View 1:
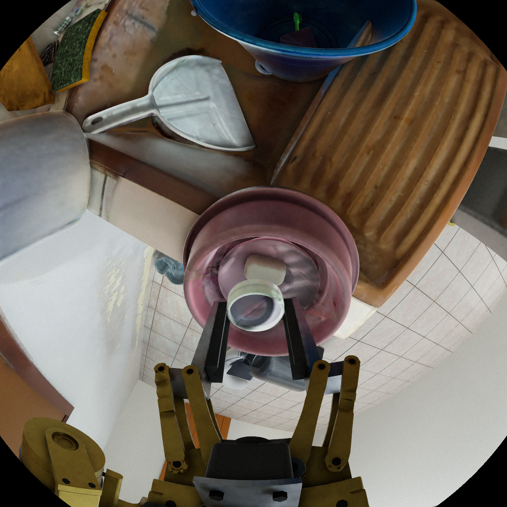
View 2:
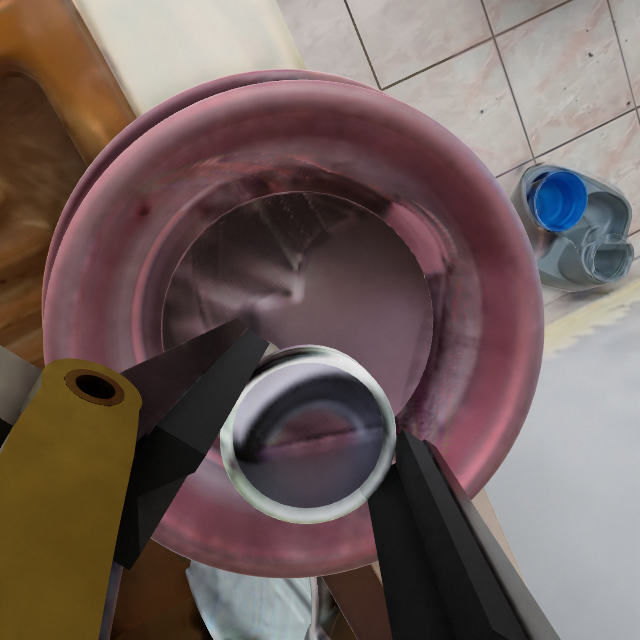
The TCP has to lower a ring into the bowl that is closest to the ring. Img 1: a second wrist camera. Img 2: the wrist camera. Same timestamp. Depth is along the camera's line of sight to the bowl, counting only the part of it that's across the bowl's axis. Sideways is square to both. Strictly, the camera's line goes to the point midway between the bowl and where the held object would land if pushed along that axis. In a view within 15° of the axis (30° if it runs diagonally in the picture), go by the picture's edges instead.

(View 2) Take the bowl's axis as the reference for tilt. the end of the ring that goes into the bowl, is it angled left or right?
right

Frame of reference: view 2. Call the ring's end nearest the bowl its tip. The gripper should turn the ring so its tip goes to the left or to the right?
So the tip goes to the left.

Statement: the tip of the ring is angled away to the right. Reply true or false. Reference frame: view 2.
true

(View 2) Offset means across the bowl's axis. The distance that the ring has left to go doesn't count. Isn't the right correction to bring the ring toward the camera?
Yes

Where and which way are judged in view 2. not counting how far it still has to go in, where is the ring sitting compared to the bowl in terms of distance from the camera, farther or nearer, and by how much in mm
farther, 16.5 mm

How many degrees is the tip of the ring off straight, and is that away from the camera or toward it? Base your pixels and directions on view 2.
8°, away from the camera

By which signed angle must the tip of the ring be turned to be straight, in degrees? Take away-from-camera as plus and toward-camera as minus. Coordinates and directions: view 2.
-8°

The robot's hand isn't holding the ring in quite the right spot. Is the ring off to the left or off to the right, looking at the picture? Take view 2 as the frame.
It's off to the left.

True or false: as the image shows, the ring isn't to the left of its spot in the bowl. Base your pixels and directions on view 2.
False
